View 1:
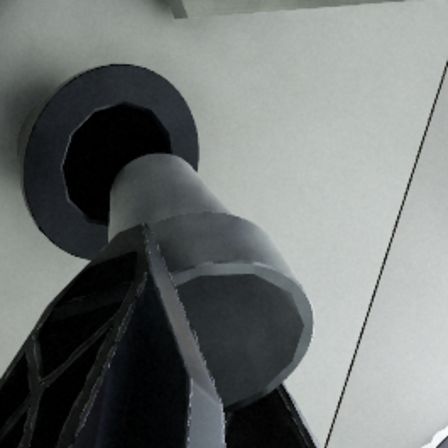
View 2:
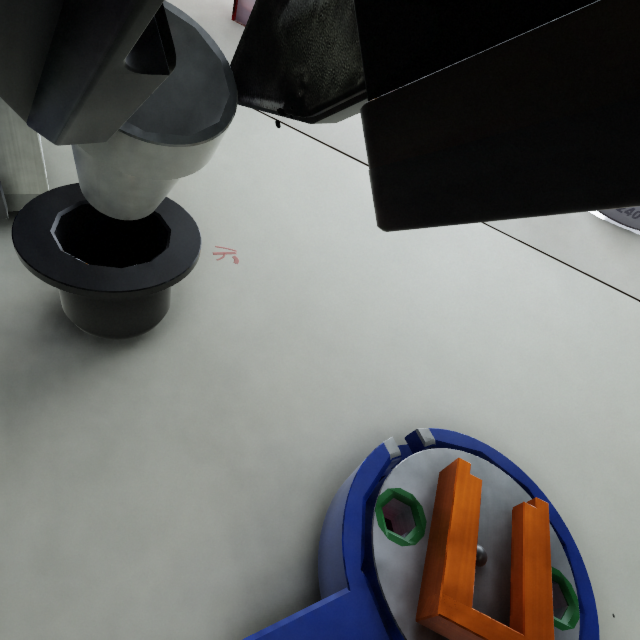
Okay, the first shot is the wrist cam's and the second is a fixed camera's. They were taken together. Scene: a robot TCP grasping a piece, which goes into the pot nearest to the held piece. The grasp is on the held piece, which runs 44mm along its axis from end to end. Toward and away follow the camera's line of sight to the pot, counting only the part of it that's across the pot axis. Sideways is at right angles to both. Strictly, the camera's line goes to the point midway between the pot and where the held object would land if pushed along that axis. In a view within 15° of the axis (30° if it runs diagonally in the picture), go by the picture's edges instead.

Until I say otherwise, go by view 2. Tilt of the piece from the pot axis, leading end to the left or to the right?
left
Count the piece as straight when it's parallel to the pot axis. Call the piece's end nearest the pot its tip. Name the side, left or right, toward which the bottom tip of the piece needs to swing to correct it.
right
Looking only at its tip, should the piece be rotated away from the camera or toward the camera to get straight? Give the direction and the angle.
Toward the camera, 26°
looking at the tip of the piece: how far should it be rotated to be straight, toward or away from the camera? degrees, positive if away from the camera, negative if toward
-26°
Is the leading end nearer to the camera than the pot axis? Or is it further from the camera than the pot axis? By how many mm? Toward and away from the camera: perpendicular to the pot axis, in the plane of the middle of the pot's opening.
1.4 mm nearer
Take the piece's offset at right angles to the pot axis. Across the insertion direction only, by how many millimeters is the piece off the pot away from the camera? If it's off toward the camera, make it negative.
-1.4 mm
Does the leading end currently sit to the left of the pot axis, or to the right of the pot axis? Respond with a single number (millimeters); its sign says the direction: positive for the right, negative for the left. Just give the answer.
2.5
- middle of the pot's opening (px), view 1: [120, 165]
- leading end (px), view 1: [154, 192]
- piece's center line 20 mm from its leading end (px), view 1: [174, 248]
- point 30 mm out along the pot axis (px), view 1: [194, 194]
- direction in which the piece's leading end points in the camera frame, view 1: [-0.16, -0.47, 0.87]
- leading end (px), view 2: [121, 186]
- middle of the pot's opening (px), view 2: [114, 230]
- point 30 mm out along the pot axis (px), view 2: [108, 133]
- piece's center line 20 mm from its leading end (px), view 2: [132, 142]
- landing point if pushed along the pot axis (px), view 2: [123, 233]
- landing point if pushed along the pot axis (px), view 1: [119, 176]
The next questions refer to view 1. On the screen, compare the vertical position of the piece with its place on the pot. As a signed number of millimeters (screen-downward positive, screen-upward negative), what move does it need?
-2.8 mm
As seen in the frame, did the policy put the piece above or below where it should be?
Below
